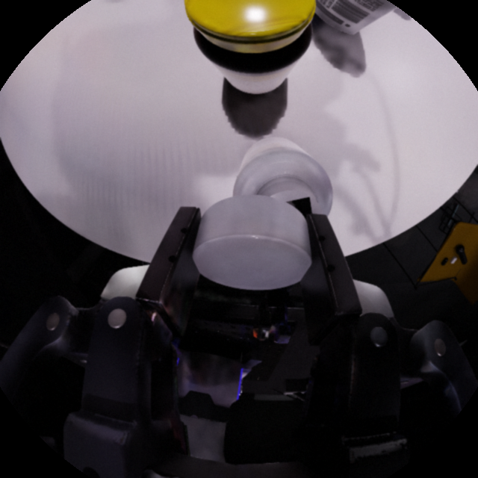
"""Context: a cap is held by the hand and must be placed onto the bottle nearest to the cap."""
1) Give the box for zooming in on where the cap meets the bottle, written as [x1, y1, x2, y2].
[120, 120, 330, 330]
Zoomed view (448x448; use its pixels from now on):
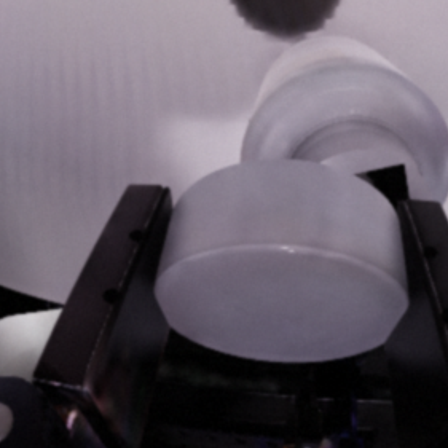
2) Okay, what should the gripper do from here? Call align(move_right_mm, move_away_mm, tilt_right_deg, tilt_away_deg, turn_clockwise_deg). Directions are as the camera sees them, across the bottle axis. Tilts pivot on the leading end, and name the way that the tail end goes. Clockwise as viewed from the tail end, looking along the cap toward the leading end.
align(14.6, 5.8, 4, -20, 0)
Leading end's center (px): (284, 243)
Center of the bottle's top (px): (361, 220)
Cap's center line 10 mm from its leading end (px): (281, 295)
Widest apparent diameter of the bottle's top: 148 px
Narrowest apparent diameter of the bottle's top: 127 px
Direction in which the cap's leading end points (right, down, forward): [0.09, -0.83, 0.55]
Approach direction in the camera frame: [0.09, -0.58, 0.81]
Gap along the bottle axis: 1.4 cm
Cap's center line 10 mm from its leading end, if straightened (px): (282, 281)
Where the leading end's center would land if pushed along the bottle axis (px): (287, 202)
